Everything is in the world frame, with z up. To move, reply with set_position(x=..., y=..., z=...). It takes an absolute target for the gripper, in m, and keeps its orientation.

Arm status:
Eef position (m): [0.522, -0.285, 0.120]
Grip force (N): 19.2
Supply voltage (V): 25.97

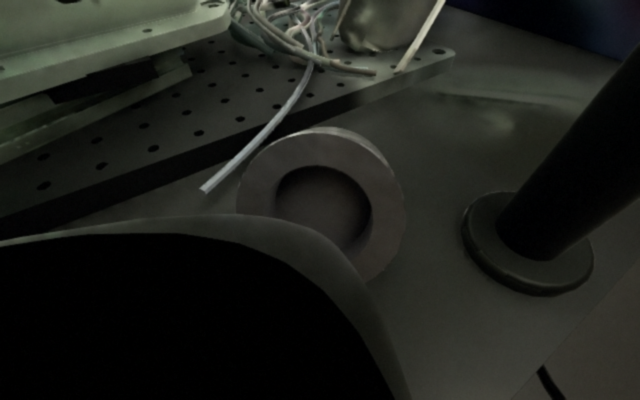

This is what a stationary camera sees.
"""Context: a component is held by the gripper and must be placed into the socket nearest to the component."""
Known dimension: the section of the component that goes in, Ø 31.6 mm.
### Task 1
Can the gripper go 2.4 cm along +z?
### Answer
set_position(x=0.522, y=-0.285, z=0.144)
